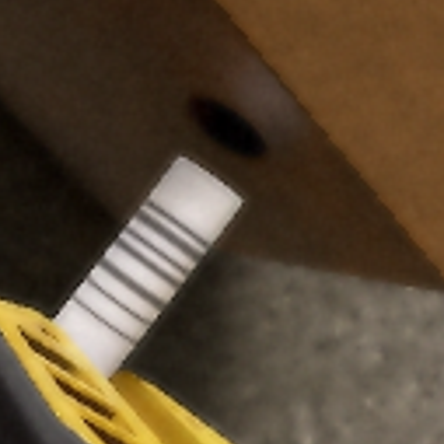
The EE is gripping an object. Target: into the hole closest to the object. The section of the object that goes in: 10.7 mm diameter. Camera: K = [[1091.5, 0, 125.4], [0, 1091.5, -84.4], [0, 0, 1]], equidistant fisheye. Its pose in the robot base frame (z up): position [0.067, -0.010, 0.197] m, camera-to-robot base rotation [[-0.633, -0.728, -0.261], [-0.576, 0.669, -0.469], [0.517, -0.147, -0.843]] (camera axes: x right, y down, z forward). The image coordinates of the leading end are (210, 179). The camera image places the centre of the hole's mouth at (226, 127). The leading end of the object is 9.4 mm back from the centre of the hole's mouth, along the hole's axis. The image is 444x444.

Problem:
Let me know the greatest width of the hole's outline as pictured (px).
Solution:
95

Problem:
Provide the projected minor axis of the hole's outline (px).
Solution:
36

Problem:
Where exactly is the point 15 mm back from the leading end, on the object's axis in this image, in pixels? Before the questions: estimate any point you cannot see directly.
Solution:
(144, 267)

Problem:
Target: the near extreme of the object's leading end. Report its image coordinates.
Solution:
(213, 176)

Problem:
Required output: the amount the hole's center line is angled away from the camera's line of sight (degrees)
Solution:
68

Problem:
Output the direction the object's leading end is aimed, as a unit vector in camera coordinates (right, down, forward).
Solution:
[0.60, -0.76, 0.23]

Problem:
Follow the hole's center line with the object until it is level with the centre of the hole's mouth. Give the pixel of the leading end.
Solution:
(247, 127)

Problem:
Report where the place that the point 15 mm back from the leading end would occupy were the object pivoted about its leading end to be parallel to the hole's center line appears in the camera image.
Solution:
(148, 265)

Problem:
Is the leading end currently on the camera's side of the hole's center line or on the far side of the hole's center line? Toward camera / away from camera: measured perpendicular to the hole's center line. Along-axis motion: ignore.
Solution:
Camera's side

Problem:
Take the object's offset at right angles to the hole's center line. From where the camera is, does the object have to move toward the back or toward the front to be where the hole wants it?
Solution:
back

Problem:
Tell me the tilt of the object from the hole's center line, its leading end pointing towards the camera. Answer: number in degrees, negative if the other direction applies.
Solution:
+15

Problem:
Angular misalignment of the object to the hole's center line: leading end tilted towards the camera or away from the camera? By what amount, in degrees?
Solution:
15° towards

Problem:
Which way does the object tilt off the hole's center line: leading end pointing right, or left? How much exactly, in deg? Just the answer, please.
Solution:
1° right

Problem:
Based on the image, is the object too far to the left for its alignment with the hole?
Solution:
No

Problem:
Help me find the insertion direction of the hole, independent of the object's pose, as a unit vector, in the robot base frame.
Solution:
[0.00, -1.00, 0.00]

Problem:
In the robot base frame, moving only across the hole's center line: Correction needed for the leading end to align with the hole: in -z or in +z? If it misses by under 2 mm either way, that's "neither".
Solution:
-z
